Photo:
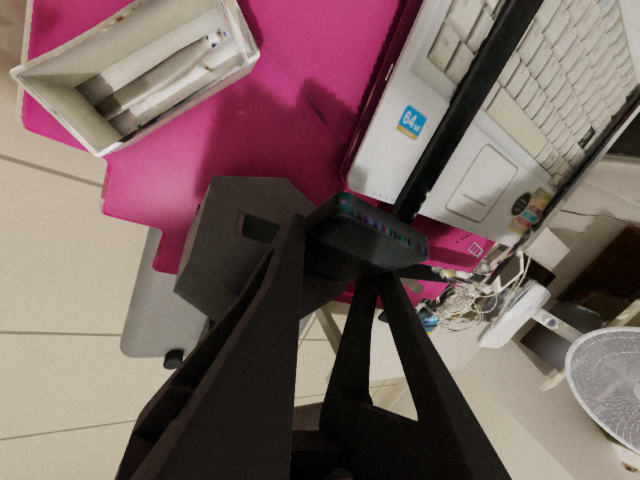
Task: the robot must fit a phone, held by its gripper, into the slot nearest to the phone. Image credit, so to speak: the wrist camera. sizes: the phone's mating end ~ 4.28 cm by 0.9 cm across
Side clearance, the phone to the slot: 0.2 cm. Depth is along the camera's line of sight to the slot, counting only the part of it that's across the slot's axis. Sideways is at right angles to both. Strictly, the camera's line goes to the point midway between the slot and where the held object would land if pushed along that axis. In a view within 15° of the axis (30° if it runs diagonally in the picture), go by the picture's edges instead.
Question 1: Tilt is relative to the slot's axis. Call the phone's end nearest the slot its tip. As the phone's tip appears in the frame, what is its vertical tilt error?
Tip tilted up
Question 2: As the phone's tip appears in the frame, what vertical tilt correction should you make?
Tip tilted down
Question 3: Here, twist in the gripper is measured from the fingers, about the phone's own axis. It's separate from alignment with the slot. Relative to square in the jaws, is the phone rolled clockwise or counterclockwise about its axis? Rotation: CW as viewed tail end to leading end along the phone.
counterclockwise
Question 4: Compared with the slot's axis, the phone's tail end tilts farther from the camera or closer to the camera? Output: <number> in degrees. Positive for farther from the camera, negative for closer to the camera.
-10
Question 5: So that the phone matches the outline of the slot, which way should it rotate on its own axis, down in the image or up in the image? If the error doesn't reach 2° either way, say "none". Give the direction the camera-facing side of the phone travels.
down
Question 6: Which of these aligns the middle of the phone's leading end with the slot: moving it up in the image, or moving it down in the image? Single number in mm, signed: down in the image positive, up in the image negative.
-19.4
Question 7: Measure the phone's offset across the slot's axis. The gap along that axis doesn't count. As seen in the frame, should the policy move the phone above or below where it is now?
Above
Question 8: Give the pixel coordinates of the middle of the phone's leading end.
x=308, y=265
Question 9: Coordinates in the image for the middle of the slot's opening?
x=285, y=237
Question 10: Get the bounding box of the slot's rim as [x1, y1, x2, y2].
[241, 213, 320, 258]
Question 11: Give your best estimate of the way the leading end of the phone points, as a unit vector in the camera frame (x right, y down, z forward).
[-0.54, 0.32, 0.78]
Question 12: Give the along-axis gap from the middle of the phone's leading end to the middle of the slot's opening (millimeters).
5.2 mm
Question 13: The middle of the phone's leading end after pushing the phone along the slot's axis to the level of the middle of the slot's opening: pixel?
x=302, y=269
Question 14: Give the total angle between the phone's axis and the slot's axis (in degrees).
11°
